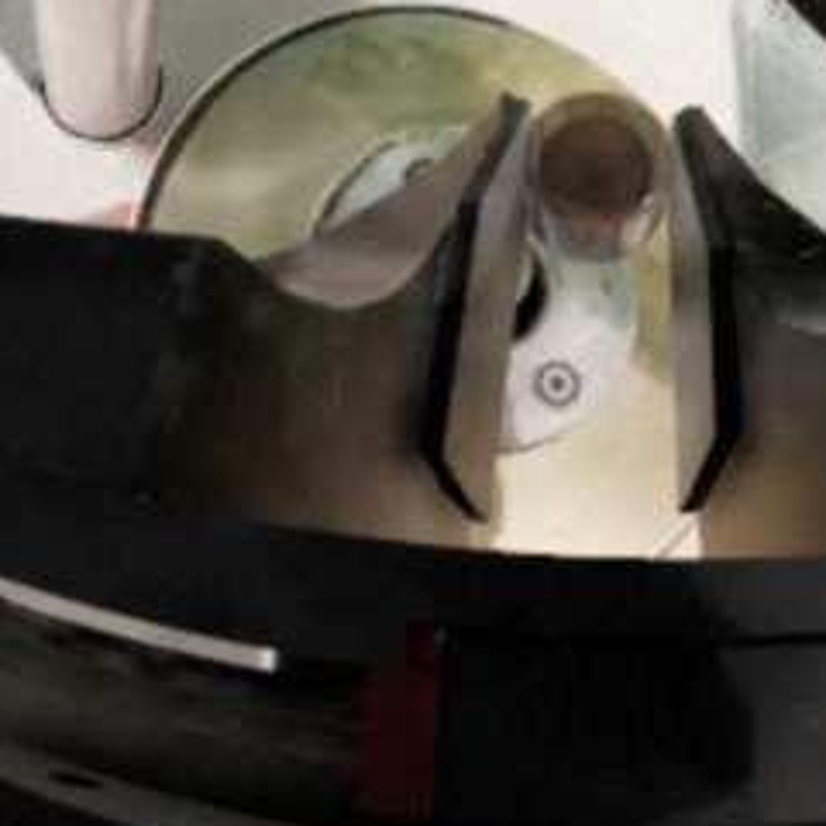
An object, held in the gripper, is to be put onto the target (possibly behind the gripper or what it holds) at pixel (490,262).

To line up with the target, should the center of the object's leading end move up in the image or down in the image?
down

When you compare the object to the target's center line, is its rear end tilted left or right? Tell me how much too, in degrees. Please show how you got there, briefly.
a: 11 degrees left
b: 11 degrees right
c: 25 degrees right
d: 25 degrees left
Leading end at (594, 200)
10 mm back along its center line: (595, 173)
If it were straight, that would be at (620, 178)
The difference has a component of 23.1 px left
At about 5.51 px/mm, that's 23.1 / 5.51 = 4.2 mm
Its rear end leans asin(4.2 / 10) = 25° that way, so its leading end points right
=> d

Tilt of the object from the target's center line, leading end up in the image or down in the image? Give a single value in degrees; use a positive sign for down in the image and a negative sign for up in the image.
2
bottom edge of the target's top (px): (488, 307)
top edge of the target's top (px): (492, 218)
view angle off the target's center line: 27 degrees
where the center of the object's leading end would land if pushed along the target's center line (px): (533, 251)
